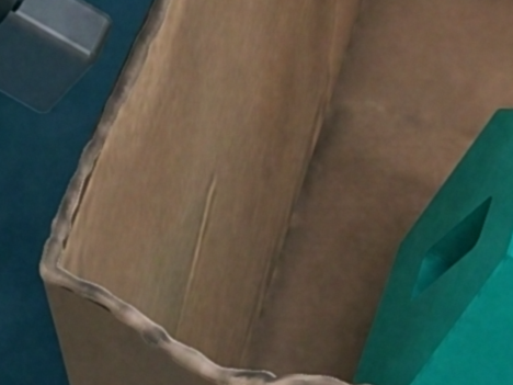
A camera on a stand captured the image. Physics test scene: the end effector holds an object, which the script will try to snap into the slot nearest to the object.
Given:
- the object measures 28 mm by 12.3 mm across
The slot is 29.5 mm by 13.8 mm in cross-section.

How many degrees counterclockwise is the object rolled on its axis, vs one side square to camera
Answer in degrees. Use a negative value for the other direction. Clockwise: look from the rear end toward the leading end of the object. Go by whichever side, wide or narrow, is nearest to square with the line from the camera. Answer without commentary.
+33

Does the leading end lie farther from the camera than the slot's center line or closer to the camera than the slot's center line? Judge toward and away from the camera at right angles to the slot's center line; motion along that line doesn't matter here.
closer

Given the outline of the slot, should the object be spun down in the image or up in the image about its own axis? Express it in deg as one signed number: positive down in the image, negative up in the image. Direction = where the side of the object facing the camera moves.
-3

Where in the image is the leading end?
[81, 68]

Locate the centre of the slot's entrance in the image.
[450, 248]

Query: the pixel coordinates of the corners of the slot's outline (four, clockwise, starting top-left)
[425, 252], [494, 192], [477, 244], [408, 303]

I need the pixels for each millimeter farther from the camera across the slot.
1.3

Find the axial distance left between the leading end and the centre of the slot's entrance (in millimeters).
86.4

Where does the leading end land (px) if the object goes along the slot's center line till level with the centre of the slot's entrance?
[440, 272]

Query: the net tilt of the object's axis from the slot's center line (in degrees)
1
